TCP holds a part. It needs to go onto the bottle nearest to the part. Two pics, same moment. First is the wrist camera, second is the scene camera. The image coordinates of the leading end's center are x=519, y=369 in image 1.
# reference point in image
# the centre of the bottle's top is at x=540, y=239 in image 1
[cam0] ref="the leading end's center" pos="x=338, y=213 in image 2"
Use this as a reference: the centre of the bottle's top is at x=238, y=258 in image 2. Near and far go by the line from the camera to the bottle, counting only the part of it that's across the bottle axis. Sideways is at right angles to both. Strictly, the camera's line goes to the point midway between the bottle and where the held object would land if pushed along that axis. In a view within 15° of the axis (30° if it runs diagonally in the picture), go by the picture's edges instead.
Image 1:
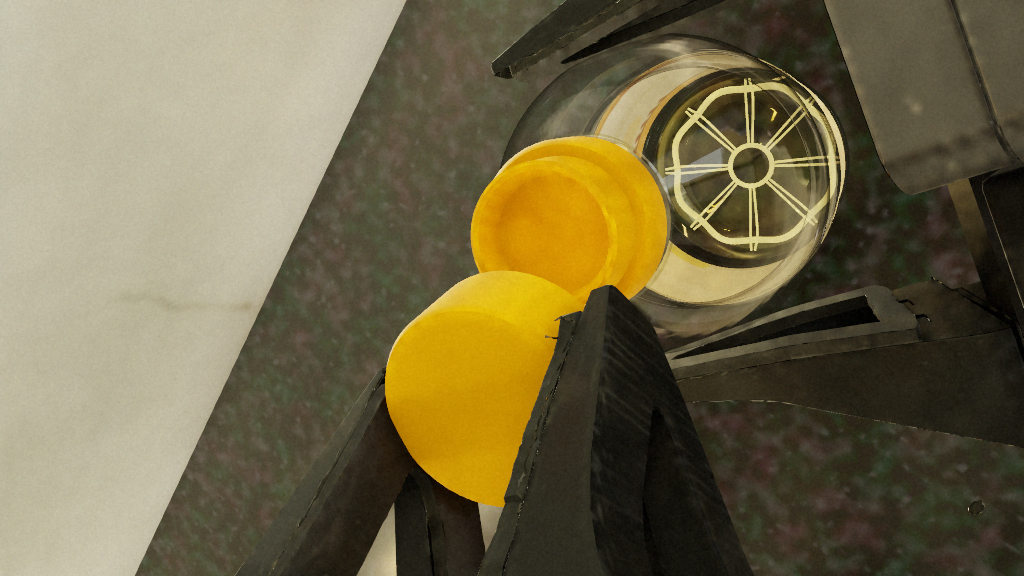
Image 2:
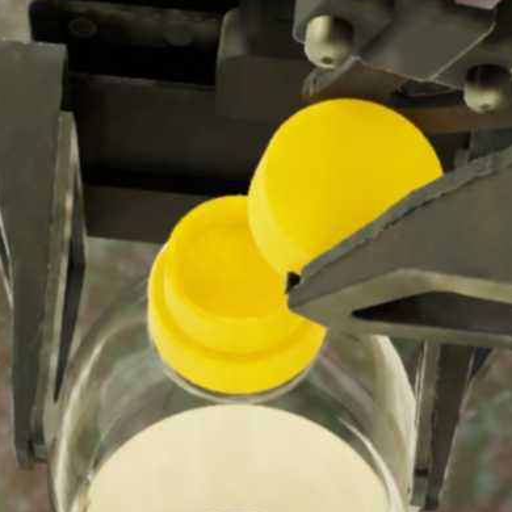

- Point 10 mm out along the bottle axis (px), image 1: x=517, y=247
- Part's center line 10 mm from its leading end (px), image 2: x=352, y=188
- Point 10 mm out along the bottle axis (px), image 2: x=238, y=229
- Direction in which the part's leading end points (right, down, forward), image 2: [-0.16, 0.31, 0.94]
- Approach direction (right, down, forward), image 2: [0.01, 0.43, 0.90]
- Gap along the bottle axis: 21.1 mm
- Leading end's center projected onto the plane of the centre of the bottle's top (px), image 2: x=332, y=275
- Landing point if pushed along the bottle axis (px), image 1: x=567, y=336
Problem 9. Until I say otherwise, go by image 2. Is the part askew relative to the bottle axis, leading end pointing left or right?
Left
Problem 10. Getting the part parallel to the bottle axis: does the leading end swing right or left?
Right
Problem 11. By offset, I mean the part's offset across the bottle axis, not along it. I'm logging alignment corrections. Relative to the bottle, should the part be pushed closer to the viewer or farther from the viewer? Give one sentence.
It should be pushed farther from the viewer.
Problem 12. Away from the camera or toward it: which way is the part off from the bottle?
toward
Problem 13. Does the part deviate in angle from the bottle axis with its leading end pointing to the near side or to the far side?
Far side
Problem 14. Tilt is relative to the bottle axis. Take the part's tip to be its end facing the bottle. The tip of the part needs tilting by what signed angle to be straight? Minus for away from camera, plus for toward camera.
+6°
